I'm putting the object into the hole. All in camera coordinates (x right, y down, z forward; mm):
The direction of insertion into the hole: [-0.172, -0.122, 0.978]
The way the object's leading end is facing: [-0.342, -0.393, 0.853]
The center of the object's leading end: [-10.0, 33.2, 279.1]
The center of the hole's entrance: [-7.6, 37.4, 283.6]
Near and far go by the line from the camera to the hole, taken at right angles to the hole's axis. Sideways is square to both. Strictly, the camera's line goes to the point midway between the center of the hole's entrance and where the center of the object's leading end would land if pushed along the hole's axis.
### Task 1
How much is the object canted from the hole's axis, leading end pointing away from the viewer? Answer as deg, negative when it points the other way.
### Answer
-20
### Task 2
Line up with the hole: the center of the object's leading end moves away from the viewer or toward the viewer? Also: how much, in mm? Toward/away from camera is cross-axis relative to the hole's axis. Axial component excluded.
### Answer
away, 5.7 mm
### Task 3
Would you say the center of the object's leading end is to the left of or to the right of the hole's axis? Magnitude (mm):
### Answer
left, 0.4 mm
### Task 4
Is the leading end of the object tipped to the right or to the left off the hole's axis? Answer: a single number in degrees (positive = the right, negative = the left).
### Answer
-1
